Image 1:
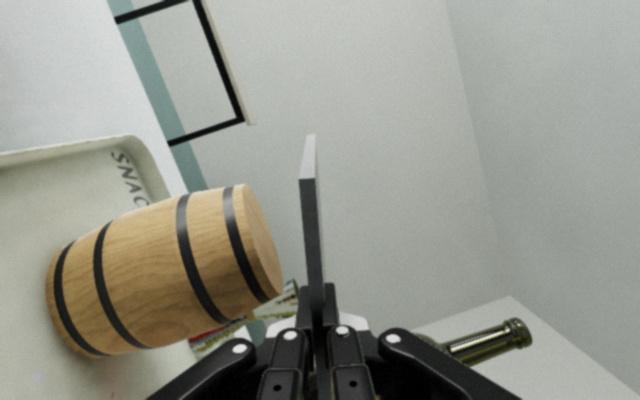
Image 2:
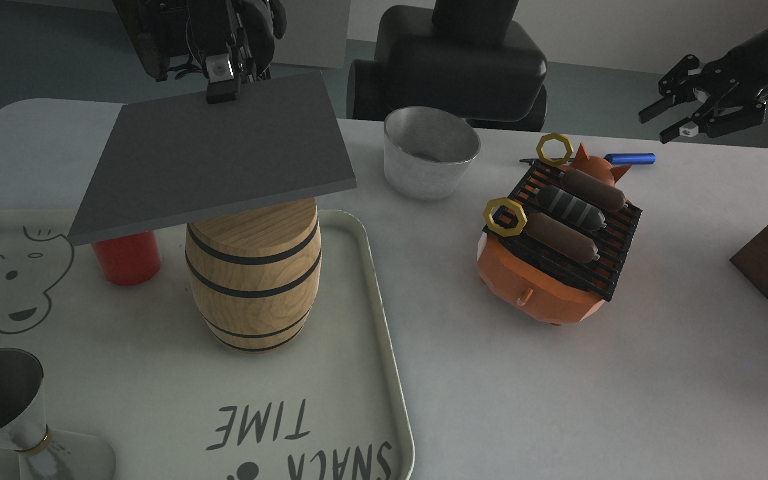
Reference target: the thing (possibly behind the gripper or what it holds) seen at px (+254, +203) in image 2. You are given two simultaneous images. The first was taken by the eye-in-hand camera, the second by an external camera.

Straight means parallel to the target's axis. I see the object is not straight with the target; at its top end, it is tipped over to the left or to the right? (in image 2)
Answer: It is tipped to the left.
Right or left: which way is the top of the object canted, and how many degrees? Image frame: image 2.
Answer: Left, 14 degrees
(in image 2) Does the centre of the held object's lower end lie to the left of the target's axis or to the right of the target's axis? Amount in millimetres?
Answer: Left, 15.4 mm
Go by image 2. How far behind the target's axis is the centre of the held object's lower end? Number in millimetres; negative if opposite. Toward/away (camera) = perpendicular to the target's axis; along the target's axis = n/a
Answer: 23.2
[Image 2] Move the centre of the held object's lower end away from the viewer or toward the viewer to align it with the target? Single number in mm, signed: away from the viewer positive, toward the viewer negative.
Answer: -23.2
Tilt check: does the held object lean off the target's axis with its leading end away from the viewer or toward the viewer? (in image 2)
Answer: Toward
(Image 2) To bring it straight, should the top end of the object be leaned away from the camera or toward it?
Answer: Lean it 6 degrees toward the camera.
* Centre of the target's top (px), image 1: (264, 238)
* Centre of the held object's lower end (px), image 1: (313, 259)
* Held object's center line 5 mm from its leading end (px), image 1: (321, 259)
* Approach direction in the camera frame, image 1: [-0.95, 0.32, -0.02]
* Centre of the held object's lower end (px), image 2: (224, 145)
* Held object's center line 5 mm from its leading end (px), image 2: (221, 137)
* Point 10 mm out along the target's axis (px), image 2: (253, 191)
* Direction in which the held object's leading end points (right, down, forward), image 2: [0.08, 0.72, 0.69]
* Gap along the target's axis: 27.8 mm
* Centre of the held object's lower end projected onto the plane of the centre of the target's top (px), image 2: (227, 180)
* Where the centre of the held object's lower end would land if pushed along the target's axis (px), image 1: (271, 274)
